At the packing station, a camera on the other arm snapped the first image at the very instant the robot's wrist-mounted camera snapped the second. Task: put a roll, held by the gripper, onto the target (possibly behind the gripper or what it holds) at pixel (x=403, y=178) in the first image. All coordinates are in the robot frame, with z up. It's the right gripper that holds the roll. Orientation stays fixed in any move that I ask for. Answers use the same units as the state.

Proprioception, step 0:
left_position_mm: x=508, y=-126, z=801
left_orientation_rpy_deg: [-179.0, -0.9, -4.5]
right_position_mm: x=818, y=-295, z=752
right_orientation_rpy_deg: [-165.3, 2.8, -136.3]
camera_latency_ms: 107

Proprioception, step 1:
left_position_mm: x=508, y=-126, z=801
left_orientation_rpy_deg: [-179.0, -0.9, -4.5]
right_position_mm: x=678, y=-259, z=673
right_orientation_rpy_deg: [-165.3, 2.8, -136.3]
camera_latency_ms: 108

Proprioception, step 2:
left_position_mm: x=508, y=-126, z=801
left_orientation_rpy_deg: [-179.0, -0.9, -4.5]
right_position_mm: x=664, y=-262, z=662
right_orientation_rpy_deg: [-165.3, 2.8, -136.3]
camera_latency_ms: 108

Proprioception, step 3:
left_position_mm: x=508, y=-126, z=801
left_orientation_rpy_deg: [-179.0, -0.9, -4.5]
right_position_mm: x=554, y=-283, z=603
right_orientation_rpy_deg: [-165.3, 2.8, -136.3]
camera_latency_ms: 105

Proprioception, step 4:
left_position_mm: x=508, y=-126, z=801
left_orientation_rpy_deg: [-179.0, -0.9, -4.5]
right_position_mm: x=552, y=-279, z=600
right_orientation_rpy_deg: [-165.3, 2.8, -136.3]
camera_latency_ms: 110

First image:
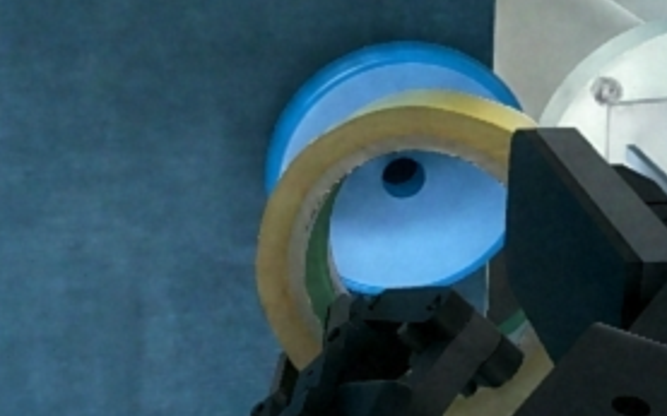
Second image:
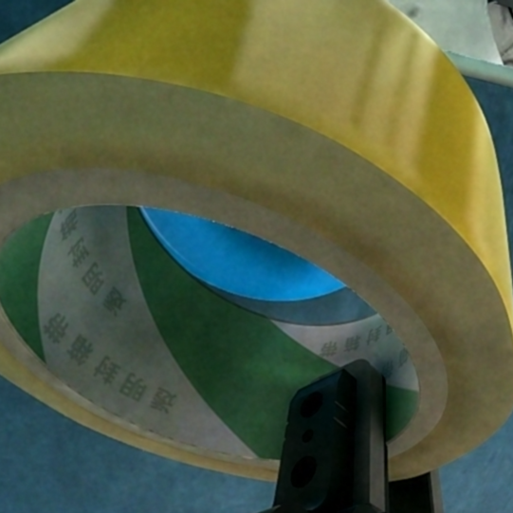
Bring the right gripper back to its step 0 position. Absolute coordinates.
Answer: x=818, y=-295, z=752
